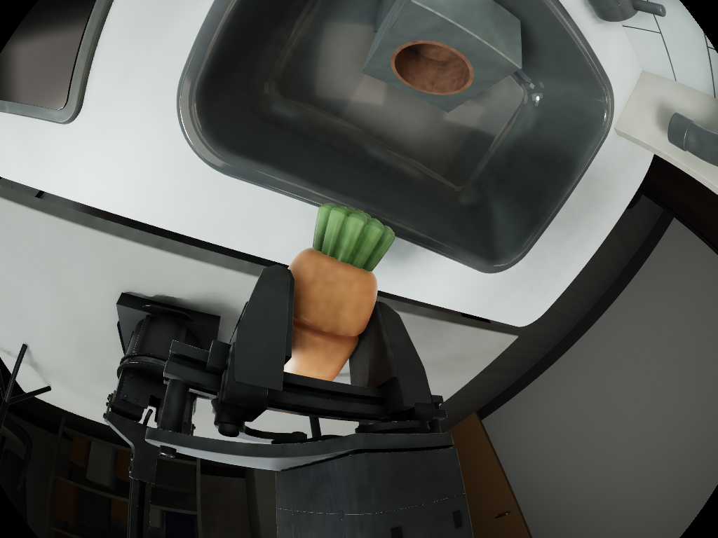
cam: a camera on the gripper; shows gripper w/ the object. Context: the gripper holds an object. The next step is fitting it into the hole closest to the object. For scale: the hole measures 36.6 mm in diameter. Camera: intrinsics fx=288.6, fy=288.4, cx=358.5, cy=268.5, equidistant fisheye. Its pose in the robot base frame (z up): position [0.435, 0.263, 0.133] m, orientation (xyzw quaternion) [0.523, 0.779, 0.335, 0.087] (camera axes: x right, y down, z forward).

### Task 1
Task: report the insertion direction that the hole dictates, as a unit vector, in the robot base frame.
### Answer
[-0.85, 0.00, -0.53]

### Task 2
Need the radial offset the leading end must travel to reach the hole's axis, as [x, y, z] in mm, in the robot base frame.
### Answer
[-1.9, 13.6, 2.9]

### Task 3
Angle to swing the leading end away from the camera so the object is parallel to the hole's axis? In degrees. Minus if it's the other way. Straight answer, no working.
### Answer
3

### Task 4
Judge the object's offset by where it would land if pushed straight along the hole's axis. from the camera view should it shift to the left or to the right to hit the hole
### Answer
to the right

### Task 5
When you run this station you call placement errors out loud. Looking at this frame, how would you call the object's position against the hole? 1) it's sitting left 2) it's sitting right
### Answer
1

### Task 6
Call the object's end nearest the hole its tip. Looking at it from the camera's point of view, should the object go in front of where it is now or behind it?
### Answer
behind

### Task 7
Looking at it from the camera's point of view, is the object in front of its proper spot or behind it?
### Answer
front

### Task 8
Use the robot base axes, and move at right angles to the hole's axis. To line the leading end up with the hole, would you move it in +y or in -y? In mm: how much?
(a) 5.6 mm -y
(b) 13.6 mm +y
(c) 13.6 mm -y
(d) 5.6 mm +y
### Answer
b

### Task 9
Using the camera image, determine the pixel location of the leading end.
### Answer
[362, 211]

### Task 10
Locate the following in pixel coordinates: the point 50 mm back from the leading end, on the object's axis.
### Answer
[313, 328]

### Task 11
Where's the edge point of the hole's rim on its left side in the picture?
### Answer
[394, 60]

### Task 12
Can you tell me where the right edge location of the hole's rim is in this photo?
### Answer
[468, 81]

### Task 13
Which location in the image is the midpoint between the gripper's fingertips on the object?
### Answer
[323, 299]

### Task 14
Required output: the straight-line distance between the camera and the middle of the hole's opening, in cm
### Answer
15.1 cm

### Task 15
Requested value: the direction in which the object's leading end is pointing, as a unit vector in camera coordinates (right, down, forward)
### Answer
[0.39, -0.92, -0.07]

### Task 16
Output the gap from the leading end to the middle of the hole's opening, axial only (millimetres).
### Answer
78.6 mm

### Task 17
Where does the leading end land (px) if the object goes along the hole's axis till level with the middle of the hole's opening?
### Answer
[404, 59]
